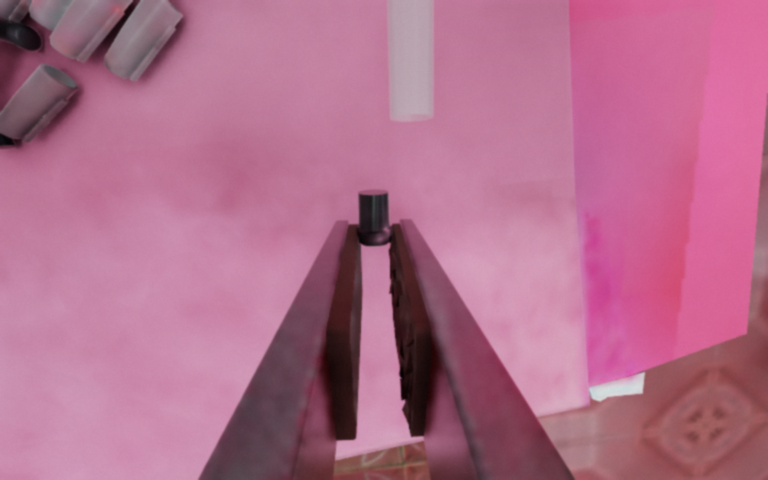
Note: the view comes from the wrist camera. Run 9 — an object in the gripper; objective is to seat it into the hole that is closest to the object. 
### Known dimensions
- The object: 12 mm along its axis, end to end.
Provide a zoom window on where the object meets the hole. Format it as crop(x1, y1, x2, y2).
crop(280, 70, 510, 300)
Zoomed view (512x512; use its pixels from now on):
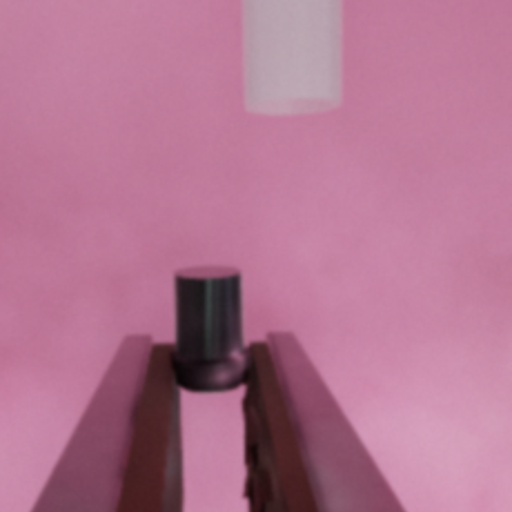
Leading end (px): (207, 271)
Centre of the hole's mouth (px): (293, 106)
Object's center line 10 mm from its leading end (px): (210, 364)
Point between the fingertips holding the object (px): (210, 421)
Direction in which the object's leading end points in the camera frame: [-0.02, -0.94, -0.34]
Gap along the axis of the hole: 15.8 mm
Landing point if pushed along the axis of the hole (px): (200, 106)
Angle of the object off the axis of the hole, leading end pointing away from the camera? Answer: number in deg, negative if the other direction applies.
-6
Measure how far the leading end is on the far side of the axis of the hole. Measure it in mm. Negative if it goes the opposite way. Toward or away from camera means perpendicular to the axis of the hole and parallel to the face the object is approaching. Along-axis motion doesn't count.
-2.4
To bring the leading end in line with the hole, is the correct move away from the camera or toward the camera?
Away
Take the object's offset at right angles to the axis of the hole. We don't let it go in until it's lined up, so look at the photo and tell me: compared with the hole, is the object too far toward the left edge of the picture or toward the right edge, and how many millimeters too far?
Toward the left edge, 9.0 mm
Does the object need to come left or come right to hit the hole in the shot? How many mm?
Right, 9.0 mm
